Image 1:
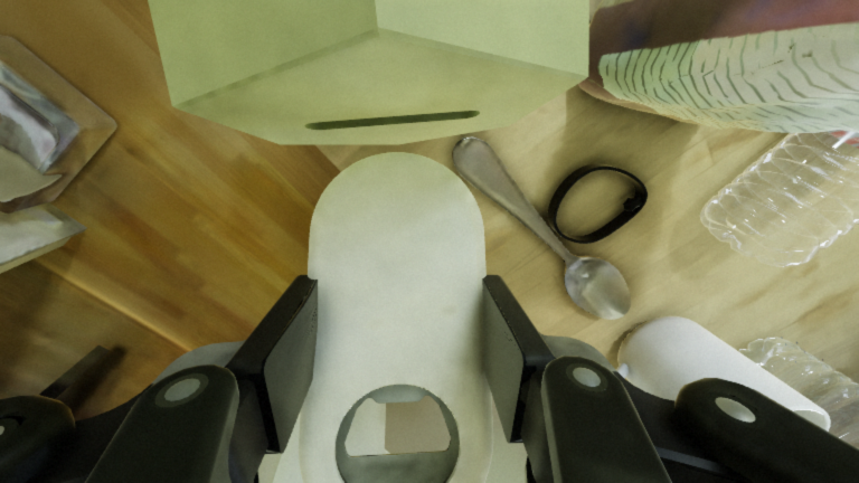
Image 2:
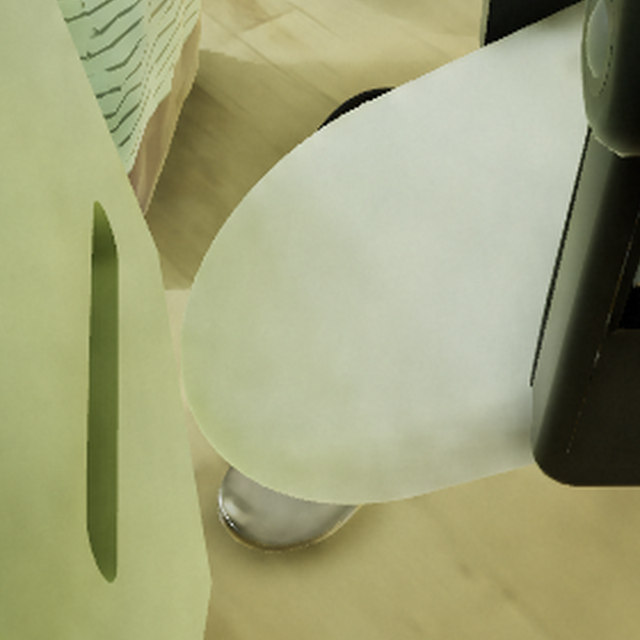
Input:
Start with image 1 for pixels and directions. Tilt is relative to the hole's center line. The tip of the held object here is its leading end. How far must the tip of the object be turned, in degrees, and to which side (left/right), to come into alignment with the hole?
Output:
6 degrees, left
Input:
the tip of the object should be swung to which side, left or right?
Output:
left
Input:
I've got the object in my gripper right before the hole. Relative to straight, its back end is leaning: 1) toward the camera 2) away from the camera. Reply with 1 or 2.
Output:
1
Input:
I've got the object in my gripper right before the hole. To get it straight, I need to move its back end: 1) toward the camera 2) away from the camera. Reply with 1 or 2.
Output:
2
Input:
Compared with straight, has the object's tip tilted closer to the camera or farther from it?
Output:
Farther from the camera.
